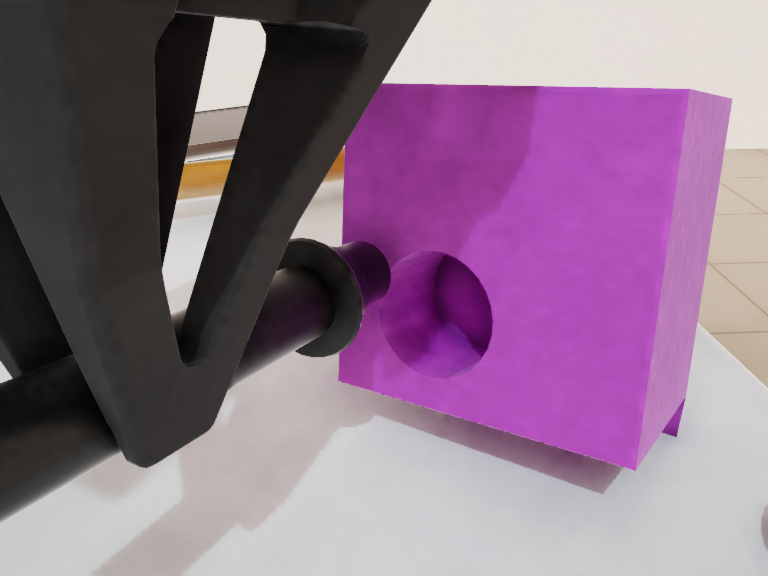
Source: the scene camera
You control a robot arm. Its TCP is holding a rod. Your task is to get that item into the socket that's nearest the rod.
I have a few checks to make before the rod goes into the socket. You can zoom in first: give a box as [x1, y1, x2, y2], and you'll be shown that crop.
[120, 20, 560, 460]
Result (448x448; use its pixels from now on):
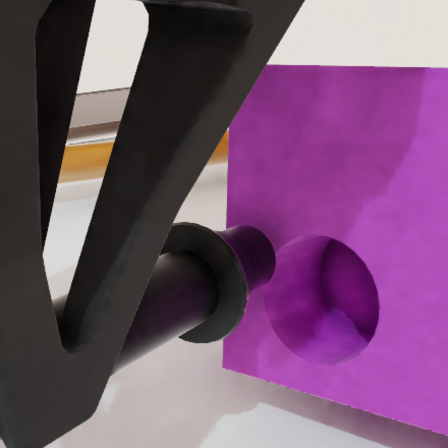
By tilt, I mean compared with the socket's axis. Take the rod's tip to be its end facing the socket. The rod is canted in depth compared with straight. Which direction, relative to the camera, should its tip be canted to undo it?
Toward the camera
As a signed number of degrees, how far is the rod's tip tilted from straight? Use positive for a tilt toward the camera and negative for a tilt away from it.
-3°
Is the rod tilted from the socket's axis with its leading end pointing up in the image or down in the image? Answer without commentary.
Up
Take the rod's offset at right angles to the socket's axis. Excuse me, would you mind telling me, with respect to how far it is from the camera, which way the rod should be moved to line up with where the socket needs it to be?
Nearer the camera
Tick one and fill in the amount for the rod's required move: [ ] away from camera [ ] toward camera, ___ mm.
Toward camera, 6.4 mm
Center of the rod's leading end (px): (248, 256)
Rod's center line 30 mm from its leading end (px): (170, 294)
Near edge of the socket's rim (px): (375, 282)
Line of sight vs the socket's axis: 33 deg
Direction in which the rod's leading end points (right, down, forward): [0.47, -0.26, 0.84]
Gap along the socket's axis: 11.6 mm
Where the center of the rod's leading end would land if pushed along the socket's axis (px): (276, 248)
